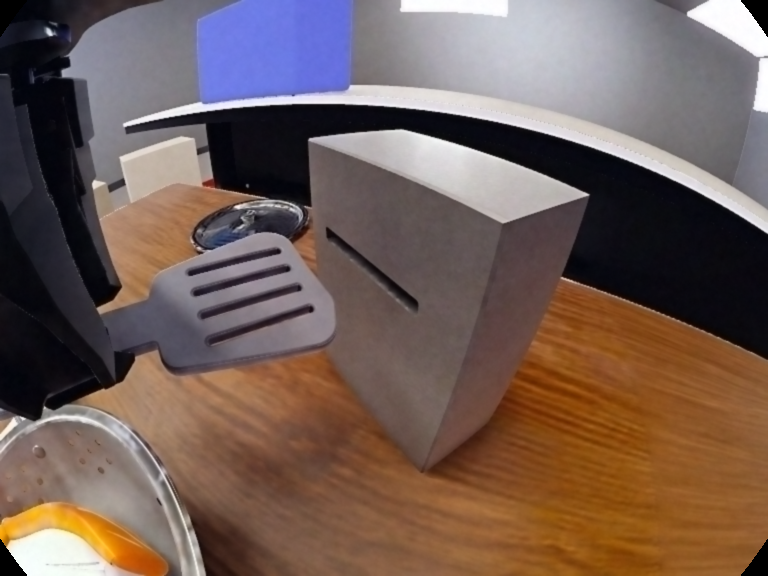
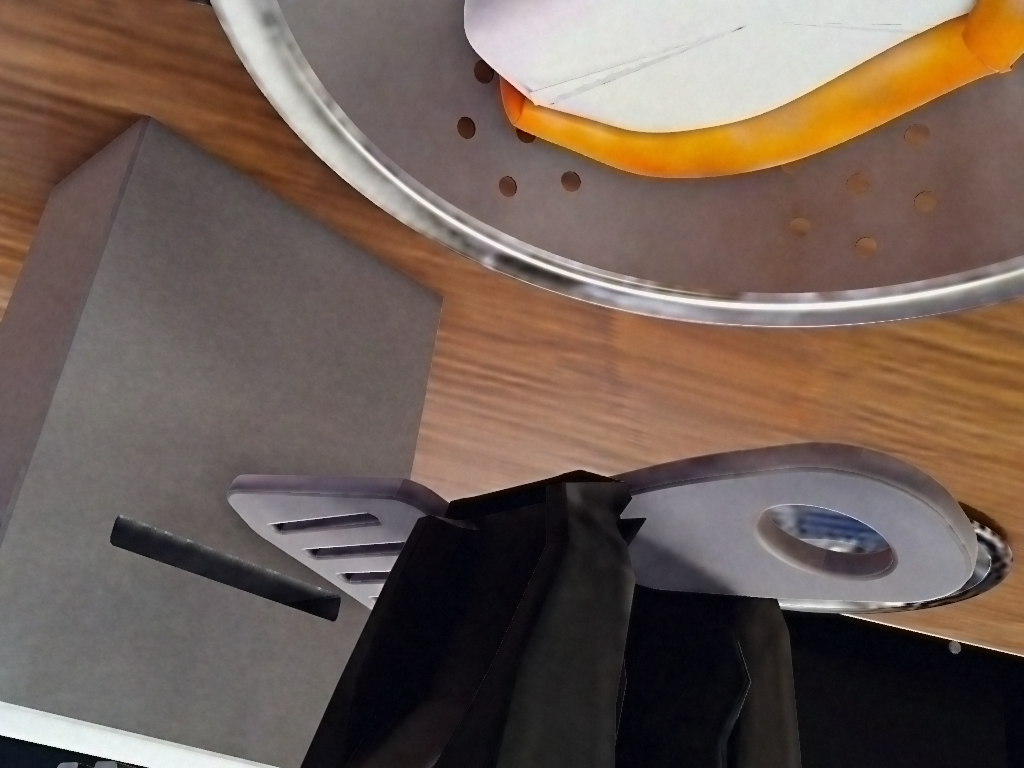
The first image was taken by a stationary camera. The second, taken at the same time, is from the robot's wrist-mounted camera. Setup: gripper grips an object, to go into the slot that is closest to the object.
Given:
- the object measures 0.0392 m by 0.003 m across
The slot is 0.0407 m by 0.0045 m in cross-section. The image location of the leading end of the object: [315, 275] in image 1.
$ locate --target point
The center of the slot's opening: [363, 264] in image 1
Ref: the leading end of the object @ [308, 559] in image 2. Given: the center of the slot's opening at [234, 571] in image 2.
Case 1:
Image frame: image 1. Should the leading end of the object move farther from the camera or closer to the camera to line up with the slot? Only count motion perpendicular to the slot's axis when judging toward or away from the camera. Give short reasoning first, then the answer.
Image 1: leading end at [315, 275], slot at [363, 264]
Image 2: leading end at [308, 559], slot at [234, 571]
Let g be the gap along the axis, d the offset away from image 1's camera, and s the offset downward in image 1
s ≈ -1.4 mm
In image 1 it looks 12.1 mm out along the axis: 0.89 g + 0.46 d = 12.1
In image 2 it looks 10.8 mm out along the axis: 0.54 g + 0.83 d - 0.14 s = 10.8
Solving: g = 10.5 mm, d = 5.9 mm
So: Closer
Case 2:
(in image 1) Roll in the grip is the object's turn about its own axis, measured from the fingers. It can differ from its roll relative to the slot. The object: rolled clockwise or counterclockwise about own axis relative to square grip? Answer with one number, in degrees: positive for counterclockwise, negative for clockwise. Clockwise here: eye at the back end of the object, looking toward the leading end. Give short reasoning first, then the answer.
Across its leading end, its midline runs from [295, 243] to [341, 314]
Square in the fingers, that would run from [294, 249] to [343, 307]
So it's rolled about 9° clockwise
So: -9
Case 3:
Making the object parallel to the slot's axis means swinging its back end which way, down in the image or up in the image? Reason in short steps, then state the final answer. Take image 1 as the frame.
Leading end at [315, 275]
50 mm back along its center line: [115, 333]
If it were straight, that would be at [124, 347]
The difference has a component of 15.7 px up in the image
At about 4.61 px/mm, that's 15.7 / 4.61 = 3.4 mm
Its back end leans asin(3.4 / 50) = 4° that way, so its leading end points down in the image
So: Down
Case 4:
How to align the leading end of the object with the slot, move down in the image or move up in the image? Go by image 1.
Down
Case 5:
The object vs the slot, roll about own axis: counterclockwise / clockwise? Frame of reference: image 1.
Clockwise
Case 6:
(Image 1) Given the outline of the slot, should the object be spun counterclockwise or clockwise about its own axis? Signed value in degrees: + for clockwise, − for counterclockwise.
-13
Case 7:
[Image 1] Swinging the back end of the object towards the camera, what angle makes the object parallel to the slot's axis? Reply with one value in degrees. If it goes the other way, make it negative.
-4
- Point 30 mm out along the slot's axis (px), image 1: [245, 307]
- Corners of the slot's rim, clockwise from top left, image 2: [117, 513], [342, 595], [336, 622], [108, 543]
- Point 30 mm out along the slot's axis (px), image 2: [357, 545]
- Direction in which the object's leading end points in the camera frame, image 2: [-0.69, 0.15, 0.71]
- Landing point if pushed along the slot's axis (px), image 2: [267, 567]
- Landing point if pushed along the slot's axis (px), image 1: [352, 262]
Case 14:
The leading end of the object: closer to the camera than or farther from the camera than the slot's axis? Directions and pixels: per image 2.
Farther
